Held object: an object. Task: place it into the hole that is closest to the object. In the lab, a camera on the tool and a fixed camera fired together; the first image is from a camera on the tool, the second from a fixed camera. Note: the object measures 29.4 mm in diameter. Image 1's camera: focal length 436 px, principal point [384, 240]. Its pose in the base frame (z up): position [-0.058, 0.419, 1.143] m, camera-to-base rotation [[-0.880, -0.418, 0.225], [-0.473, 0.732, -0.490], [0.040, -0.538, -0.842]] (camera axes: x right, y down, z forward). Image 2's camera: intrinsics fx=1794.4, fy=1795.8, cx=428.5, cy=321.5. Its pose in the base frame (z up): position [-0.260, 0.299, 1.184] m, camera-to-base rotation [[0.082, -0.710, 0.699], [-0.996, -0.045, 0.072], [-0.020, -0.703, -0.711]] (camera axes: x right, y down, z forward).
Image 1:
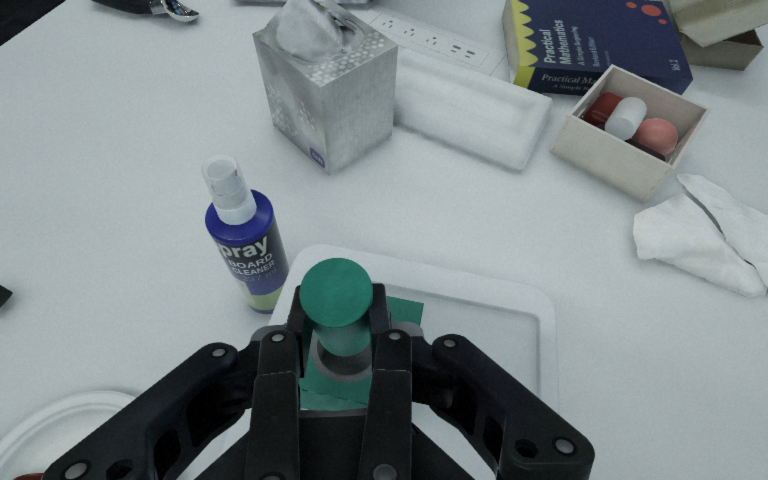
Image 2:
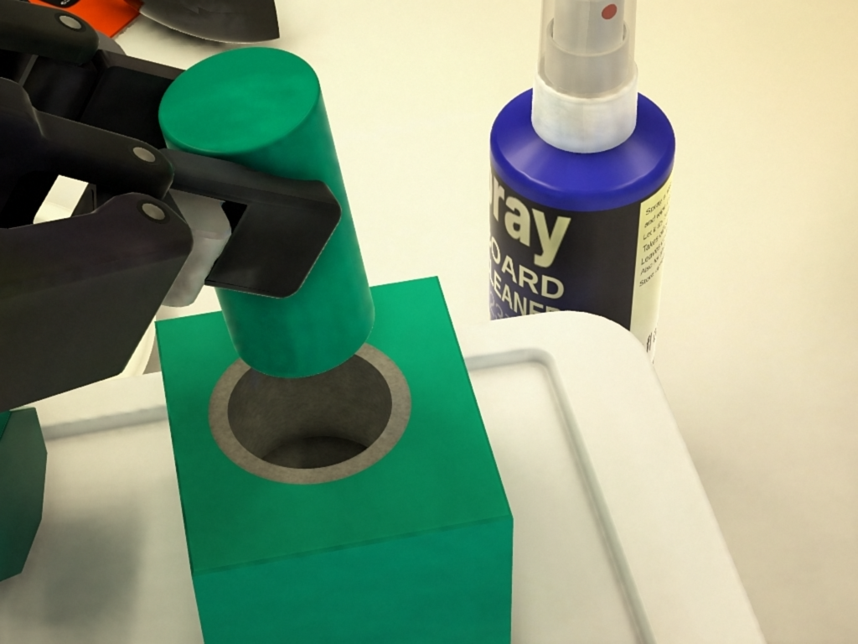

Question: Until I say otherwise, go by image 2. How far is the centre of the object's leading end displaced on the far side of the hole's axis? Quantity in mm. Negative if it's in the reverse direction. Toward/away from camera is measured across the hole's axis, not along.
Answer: 0.5
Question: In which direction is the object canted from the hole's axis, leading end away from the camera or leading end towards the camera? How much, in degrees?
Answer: 1° away
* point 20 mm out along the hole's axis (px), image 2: [303, 339]
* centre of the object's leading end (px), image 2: [303, 324]
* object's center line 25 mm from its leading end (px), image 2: [278, 236]
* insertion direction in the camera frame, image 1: [-0.04, 0.54, 0.84]
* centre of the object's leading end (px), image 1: [345, 328]
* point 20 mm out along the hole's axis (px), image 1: [346, 331]
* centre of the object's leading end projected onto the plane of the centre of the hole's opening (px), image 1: [347, 343]
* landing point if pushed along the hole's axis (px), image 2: [311, 403]
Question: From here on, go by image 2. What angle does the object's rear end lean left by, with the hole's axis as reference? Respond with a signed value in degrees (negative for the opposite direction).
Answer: 7
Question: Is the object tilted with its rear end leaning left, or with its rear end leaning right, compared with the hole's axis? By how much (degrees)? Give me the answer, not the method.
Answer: 7° left
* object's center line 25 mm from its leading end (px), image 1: [342, 315]
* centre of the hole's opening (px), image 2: [309, 405]
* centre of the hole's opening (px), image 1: [347, 344]
